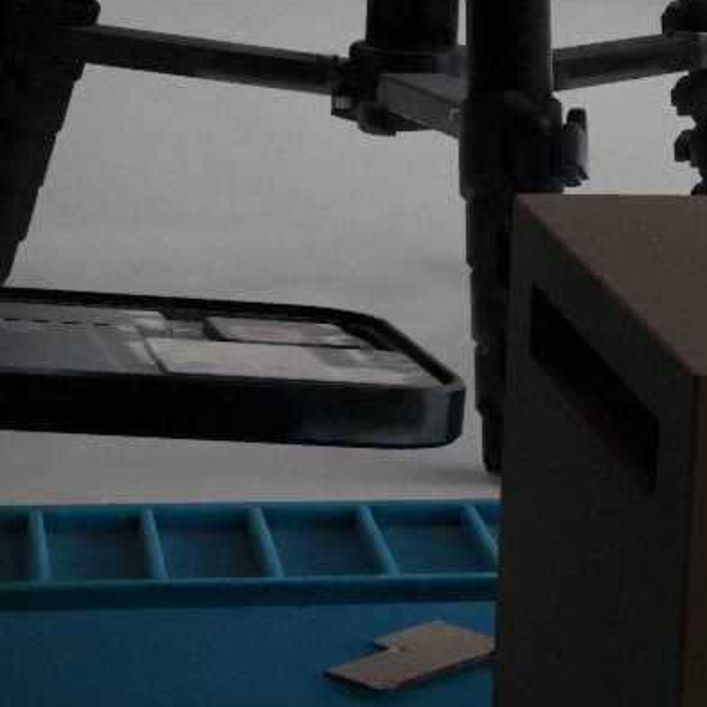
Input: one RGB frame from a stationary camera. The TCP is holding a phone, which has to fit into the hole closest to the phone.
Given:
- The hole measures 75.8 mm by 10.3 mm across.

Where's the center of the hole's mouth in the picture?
(588, 383)

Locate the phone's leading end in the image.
(423, 375)

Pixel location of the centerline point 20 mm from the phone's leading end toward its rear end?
(265, 366)

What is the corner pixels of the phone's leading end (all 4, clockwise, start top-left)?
(382, 314), (476, 384), (470, 444), (378, 366)

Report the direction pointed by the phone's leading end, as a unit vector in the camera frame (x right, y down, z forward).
[0.96, 0.06, 0.28]

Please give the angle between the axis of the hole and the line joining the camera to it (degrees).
77

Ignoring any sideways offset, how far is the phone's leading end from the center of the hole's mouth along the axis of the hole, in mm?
21.8 mm

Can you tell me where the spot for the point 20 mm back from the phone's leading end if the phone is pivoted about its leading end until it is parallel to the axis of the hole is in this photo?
(264, 376)

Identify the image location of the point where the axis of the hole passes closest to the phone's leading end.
(420, 385)

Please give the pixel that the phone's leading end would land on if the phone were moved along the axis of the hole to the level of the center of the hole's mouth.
(592, 373)

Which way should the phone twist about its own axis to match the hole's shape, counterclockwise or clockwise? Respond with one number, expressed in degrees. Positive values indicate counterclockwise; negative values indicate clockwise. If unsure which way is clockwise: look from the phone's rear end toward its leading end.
-5

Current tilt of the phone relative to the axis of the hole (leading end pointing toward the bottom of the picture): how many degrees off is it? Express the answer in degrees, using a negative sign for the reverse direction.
4

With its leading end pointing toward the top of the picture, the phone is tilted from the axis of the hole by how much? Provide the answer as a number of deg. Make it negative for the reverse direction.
-4

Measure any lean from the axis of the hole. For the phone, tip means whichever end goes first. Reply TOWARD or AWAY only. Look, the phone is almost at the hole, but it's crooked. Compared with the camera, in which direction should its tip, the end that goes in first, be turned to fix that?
TOWARD

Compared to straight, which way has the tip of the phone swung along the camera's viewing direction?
Away from the camera

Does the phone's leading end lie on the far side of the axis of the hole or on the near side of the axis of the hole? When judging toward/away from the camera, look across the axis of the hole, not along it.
near side

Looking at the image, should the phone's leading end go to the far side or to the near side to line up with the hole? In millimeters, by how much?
2.4 mm to the far side
